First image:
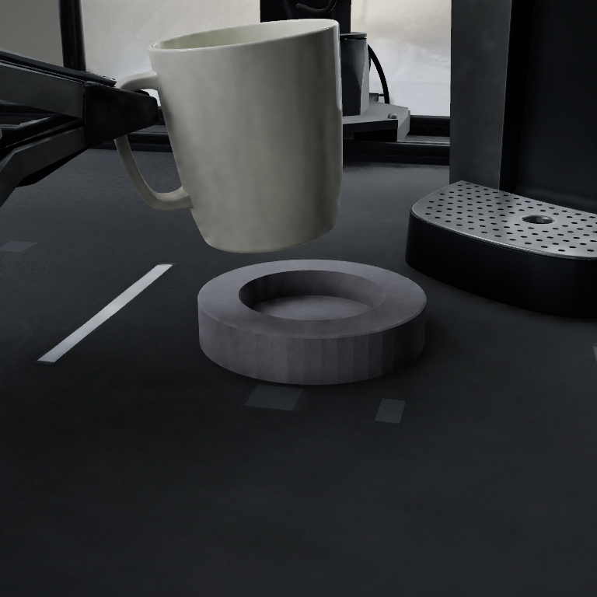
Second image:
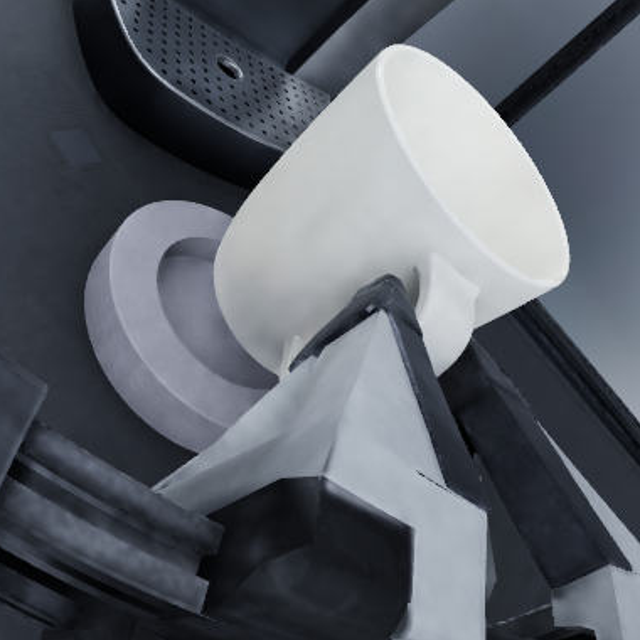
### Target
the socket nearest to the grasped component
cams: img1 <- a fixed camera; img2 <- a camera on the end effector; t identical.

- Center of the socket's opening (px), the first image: (311, 293)
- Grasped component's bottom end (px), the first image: (270, 231)
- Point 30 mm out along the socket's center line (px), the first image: (312, 232)
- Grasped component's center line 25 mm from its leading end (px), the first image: (263, 178)
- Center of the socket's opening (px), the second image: (234, 309)
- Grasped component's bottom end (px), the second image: (285, 303)
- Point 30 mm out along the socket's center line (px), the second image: (280, 266)
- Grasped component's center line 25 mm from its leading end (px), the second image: (333, 268)
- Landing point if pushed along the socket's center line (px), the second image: (231, 351)
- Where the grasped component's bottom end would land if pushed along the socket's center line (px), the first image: (271, 299)
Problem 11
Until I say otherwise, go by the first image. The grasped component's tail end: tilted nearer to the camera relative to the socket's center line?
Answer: Yes
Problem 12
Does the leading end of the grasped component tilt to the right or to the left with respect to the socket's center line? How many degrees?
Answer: 6.8° right
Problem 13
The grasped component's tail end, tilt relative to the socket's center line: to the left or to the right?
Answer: Left
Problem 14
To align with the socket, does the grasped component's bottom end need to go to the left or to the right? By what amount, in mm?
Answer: 19 mm right
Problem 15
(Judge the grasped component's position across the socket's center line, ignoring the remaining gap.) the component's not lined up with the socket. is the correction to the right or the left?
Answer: to the right
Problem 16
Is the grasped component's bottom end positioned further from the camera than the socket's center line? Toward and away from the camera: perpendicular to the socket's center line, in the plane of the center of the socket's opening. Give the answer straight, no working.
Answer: No
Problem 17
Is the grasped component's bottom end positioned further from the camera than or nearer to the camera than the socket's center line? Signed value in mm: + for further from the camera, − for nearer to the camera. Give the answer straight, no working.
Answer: -9
